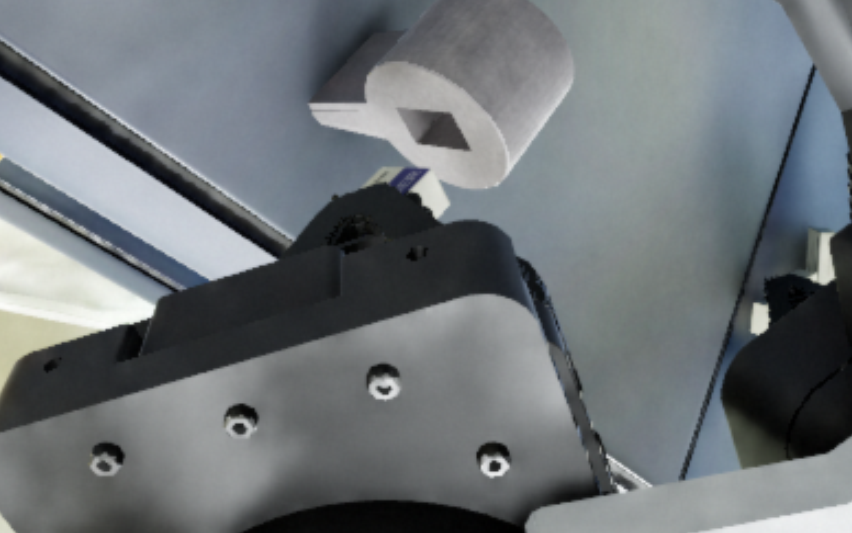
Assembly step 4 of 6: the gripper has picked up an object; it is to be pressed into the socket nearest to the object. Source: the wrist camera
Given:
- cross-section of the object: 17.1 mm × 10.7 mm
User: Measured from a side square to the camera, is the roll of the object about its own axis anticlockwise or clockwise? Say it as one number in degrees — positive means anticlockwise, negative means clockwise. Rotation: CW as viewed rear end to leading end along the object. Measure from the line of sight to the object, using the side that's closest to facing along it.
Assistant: -31
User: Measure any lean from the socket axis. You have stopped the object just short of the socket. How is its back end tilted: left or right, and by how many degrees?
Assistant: Left, 5°
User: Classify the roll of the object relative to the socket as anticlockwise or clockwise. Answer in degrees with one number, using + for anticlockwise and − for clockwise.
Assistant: 6
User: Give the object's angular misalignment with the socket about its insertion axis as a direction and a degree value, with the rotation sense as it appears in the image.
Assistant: anticlockwise 6 deg
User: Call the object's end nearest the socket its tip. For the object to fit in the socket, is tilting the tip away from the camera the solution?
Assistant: No
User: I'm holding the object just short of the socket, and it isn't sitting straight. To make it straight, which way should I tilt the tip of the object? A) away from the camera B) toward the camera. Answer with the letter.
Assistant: B
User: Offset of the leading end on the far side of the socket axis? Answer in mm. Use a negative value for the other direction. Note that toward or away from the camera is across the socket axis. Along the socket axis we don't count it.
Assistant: -8.1
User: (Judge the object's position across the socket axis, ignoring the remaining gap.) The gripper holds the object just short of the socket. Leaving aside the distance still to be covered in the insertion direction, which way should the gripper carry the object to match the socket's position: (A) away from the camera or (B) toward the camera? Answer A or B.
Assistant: A
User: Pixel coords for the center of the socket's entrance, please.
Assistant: (432, 129)
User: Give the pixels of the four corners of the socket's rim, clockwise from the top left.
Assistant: (395, 107), (451, 112), (471, 151), (416, 143)
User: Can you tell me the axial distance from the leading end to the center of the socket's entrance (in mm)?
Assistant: 19.8
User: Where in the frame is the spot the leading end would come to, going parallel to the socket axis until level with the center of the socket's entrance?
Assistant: (460, 129)
